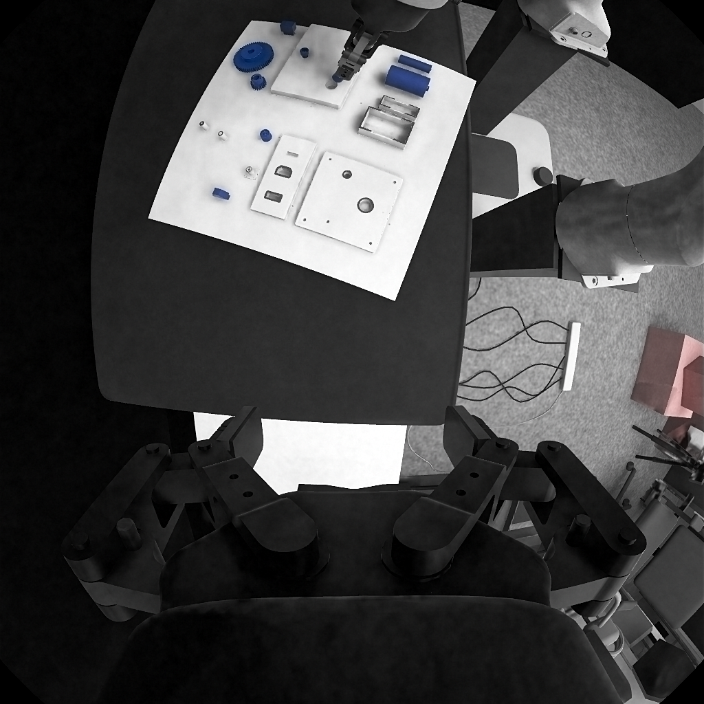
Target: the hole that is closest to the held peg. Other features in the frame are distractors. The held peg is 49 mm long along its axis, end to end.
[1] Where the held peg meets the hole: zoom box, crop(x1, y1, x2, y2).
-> crop(290, 50, 390, 150)
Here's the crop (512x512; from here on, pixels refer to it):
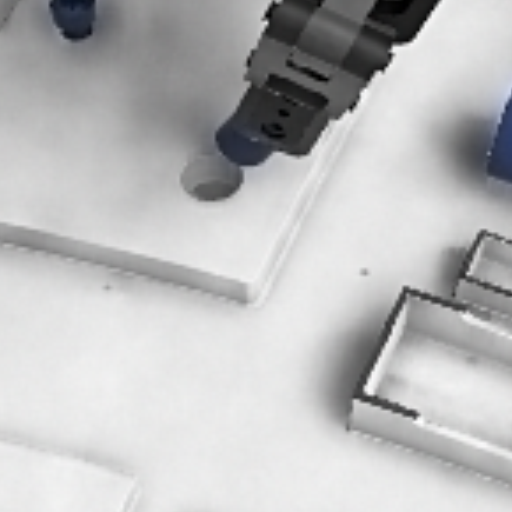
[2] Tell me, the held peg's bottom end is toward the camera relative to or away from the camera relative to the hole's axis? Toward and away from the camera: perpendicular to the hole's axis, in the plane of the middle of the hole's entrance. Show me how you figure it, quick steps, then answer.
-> Lower end at [242, 144], hole at [211, 177]
Gap along the axis ≈ 7.6 mm
Pushed straight in, it lands at [242, 159]
Its miss has a component of 16.8 px away from the camera
Scale that way ≈ 2.66 px/mm
Offset = 16.8 / 2.66 = 6.3 mm
So: away
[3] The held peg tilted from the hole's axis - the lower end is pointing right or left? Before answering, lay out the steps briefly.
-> Lower end at [242, 144]
10 mm back along its center line: [258, 127]
If it were straight, that would be at [241, 124]
The difference has a component of 17.4 px right
At about 3.82 px/mm, that's 17.4 / 3.82 = 4.6 mm
Its rear end leans asin(4.6 / 10) = 27° that way, so its lower end points left
So: left
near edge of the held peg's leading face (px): [242, 166]
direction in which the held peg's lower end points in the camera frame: [-0.48, -0.21, 0.85]
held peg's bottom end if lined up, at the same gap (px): [210, 163]
